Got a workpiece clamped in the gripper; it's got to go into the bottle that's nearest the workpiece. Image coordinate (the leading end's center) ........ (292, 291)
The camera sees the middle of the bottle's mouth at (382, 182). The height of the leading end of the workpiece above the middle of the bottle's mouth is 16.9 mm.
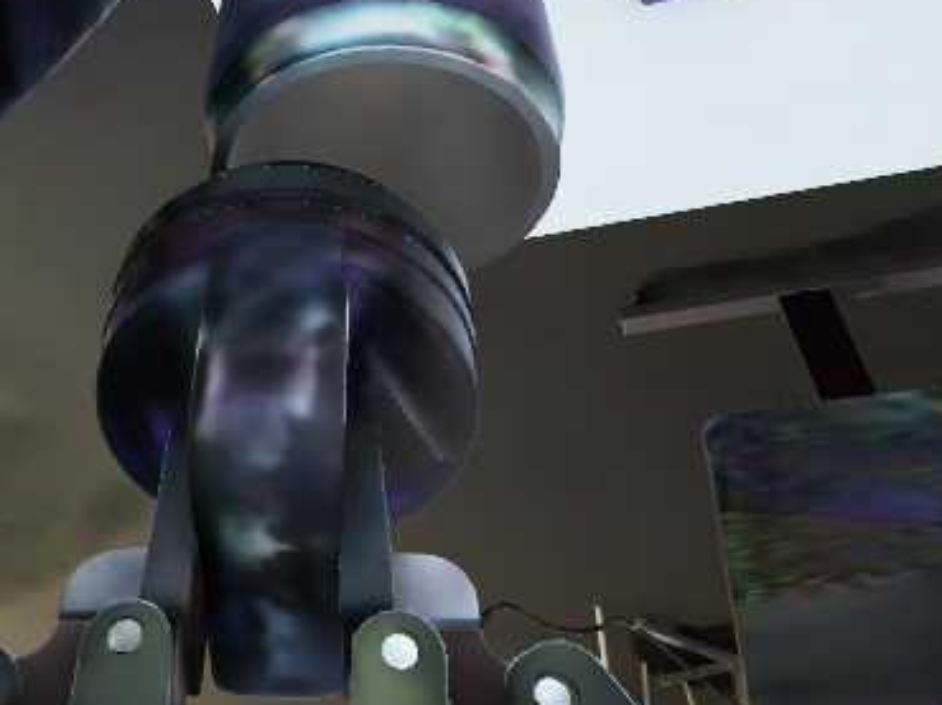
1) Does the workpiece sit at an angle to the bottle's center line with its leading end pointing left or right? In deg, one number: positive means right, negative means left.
-1

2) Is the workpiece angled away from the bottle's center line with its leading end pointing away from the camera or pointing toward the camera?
Away

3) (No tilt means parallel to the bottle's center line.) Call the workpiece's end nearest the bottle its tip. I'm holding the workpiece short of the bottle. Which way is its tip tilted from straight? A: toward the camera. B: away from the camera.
B

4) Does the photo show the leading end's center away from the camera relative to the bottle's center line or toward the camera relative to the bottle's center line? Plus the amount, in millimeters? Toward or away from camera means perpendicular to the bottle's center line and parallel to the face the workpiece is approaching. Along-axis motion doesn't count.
Away, 18.8 mm

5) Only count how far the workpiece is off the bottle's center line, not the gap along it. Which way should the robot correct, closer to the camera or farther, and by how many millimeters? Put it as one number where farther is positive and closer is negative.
-18.8 mm

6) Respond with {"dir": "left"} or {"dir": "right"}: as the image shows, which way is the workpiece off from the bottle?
{"dir": "left"}
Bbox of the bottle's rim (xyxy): [226, 62, 542, 277]
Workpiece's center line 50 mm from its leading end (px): (280, 471)
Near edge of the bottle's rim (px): (390, 60)
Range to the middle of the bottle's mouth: 20.5 cm
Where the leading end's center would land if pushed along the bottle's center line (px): (296, 234)
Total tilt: 15°
